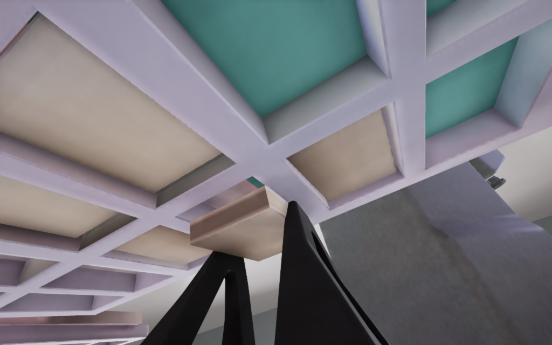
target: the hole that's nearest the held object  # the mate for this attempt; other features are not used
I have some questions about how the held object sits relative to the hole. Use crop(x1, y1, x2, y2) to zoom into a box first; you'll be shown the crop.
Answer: crop(150, 75, 420, 345)
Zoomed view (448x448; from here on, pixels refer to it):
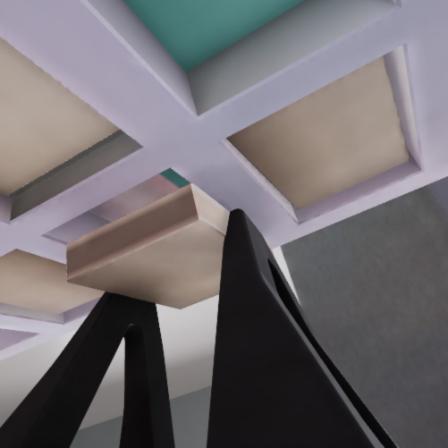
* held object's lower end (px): x=181, y=242
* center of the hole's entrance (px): x=167, y=237
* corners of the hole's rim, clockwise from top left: x=41, y=235, x=170, y=167, x=262, y=238, x=165, y=280
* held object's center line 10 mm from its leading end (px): x=188, y=276
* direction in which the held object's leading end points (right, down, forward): [-0.22, -0.80, 0.56]
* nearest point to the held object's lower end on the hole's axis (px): x=169, y=248
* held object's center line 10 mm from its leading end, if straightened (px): x=187, y=275
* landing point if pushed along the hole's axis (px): x=179, y=231

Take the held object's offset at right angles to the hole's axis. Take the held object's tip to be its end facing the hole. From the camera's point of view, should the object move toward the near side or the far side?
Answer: Toward the far side.

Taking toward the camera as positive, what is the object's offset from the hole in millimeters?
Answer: 2.3 mm

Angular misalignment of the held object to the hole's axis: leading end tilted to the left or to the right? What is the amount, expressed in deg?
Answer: left, 1°

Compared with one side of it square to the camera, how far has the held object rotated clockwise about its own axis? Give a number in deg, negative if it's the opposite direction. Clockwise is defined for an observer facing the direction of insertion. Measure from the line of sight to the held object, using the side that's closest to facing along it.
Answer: -27

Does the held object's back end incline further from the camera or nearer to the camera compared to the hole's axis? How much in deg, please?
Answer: further, 2°

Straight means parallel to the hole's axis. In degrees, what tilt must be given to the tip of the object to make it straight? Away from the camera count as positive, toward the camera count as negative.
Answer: +2°
